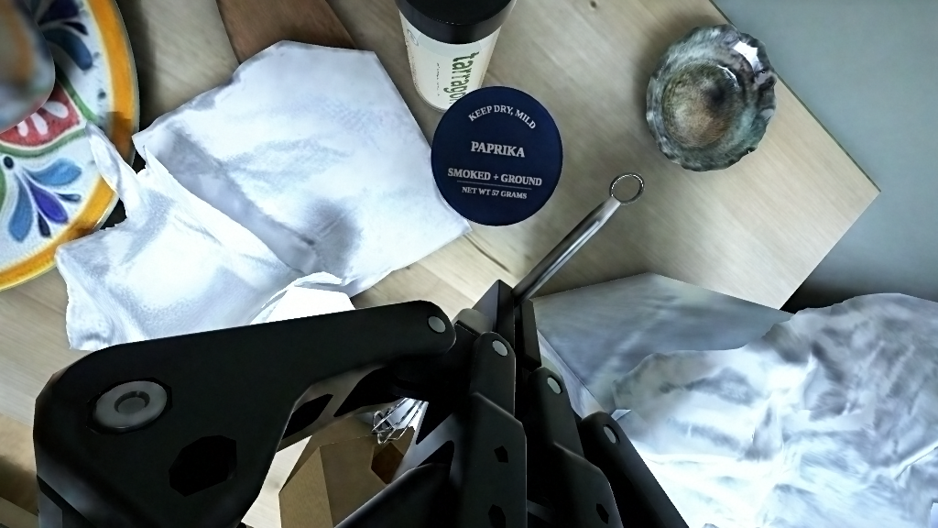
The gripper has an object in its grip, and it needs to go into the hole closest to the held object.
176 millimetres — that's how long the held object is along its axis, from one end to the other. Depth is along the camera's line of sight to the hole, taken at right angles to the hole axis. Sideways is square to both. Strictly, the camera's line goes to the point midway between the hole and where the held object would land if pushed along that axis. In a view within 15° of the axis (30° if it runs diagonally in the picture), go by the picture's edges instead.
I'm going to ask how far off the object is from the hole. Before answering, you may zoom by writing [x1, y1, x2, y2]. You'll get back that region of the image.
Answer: [300, 358, 470, 528]
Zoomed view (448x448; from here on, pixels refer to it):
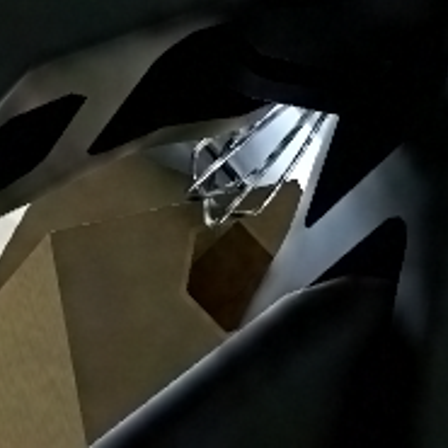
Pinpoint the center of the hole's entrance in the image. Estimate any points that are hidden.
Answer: (233, 274)
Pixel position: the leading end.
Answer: (205, 200)
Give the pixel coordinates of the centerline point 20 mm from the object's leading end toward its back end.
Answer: (250, 156)
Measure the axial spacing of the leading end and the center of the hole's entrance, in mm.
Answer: 4.7
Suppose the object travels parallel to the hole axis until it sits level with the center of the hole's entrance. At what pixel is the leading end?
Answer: (193, 213)
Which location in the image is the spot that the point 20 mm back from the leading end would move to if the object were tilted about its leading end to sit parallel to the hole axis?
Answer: (257, 145)
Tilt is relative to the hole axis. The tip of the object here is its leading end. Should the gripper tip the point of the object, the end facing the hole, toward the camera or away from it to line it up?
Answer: Toward the camera
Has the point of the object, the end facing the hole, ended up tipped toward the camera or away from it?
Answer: Away from it
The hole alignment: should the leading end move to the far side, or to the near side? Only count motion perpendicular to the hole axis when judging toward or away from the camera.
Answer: near side
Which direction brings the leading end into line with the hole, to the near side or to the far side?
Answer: near side
